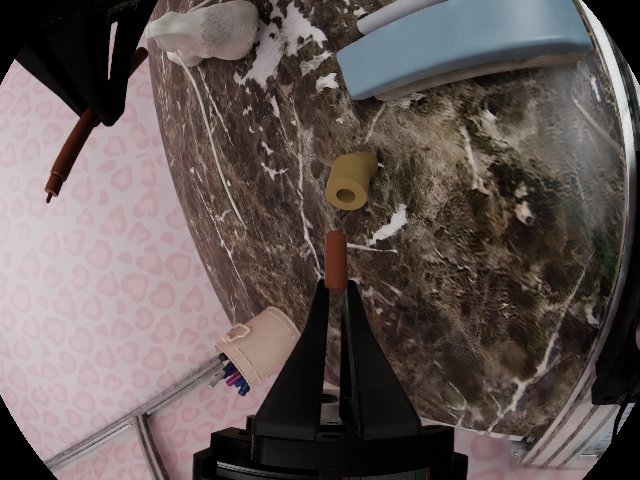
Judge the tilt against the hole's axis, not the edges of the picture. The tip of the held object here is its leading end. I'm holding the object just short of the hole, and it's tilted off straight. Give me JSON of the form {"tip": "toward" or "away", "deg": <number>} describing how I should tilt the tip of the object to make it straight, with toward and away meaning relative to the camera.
{"tip": "away", "deg": 5}
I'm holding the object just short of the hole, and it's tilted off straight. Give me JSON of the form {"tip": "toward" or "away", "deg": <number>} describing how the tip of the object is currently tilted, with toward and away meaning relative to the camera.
{"tip": "toward", "deg": 5}
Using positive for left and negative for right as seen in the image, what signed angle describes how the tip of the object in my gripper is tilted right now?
12°
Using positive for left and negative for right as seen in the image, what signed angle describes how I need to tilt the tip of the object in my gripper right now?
-12°
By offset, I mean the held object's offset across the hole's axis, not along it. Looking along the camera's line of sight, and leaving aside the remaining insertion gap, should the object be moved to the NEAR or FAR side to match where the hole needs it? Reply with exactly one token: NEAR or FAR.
FAR
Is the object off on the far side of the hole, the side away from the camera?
No
